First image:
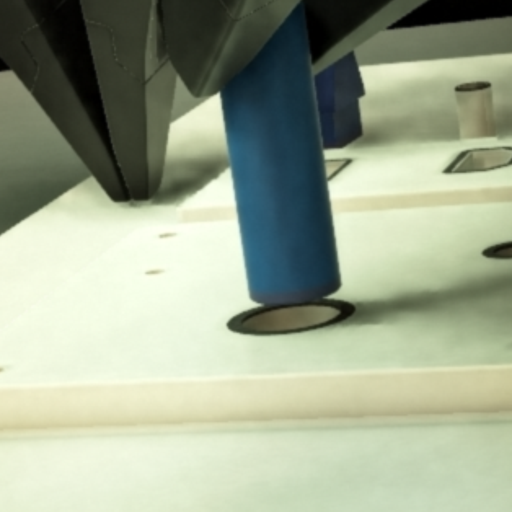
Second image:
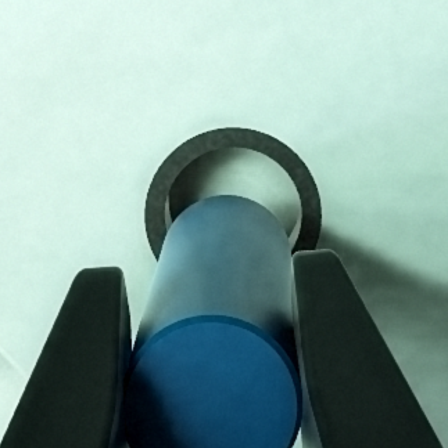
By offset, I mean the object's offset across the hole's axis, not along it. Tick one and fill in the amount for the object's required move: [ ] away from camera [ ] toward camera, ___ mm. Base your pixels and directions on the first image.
Away from camera, 3.9 mm

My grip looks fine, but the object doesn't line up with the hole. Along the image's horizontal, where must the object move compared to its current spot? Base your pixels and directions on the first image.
To the left of it.

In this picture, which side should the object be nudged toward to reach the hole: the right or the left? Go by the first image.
It should be nudged toward the left.
